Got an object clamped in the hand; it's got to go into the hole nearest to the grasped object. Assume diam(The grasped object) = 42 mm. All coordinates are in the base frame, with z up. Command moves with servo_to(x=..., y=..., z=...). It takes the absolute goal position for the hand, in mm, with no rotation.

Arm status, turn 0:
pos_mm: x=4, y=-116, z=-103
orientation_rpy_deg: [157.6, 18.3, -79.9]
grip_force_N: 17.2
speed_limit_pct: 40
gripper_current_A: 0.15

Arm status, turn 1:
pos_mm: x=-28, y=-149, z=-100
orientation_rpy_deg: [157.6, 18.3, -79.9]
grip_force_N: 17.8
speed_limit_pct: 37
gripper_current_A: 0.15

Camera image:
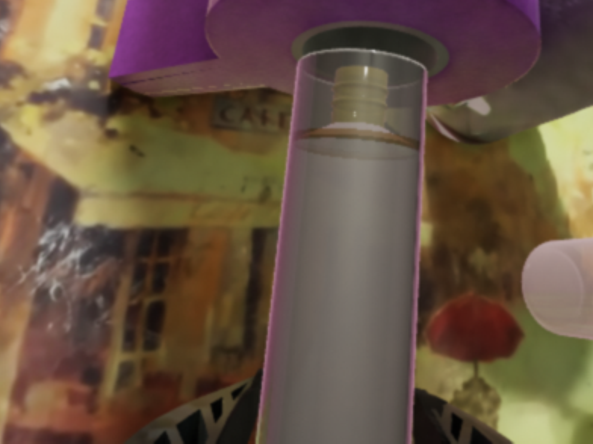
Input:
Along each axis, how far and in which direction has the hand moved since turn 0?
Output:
x=-32, y=-33, z=3
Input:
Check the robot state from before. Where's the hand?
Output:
x=-28, y=-149, z=-100
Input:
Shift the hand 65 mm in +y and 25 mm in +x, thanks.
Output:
servo_to(x=-3, y=-84, z=-100)
